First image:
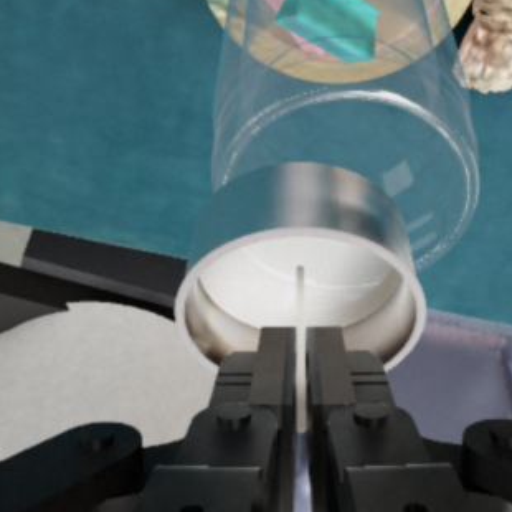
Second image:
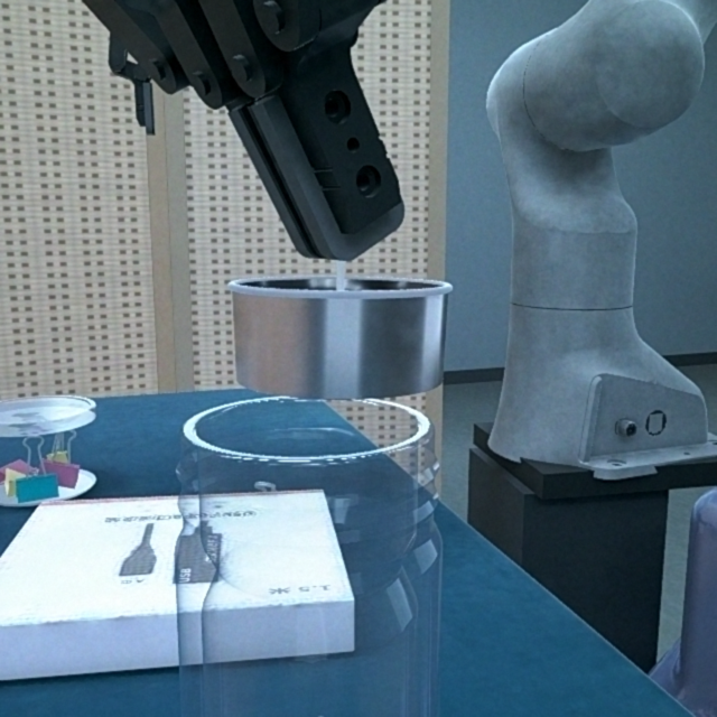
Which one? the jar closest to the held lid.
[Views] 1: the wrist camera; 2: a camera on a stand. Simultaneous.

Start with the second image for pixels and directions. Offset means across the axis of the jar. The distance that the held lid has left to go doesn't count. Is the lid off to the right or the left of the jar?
It's off to the right.
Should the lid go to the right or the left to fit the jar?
It should go to the left.
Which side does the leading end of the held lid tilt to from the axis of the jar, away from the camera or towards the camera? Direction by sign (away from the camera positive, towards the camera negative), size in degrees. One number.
-1
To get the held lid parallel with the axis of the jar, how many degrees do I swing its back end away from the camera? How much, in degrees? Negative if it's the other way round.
-1
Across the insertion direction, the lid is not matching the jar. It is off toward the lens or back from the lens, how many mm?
Toward the lens, 8 mm.
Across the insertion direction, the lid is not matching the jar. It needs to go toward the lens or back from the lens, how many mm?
Back from the lens, 8 mm.
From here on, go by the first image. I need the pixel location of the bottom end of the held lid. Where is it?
x=300, y=246
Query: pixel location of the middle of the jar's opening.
x=346, y=201
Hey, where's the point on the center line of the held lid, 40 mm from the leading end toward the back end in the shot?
x=301, y=396
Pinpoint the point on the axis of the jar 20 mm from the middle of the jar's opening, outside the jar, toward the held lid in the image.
x=349, y=261
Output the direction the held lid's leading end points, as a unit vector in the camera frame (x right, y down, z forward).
[-0.01, -0.70, 0.72]
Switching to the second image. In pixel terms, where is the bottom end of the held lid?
x=339, y=378
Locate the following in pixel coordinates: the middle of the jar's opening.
x=308, y=422
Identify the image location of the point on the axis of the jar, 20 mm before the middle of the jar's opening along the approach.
x=307, y=341
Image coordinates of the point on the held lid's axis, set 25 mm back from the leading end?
x=340, y=269
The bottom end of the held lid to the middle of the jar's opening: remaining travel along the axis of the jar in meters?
0.013 m
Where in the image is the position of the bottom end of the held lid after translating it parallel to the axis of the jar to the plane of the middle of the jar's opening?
x=340, y=430
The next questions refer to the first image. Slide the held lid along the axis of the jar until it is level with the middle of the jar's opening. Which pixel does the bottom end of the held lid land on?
x=300, y=209
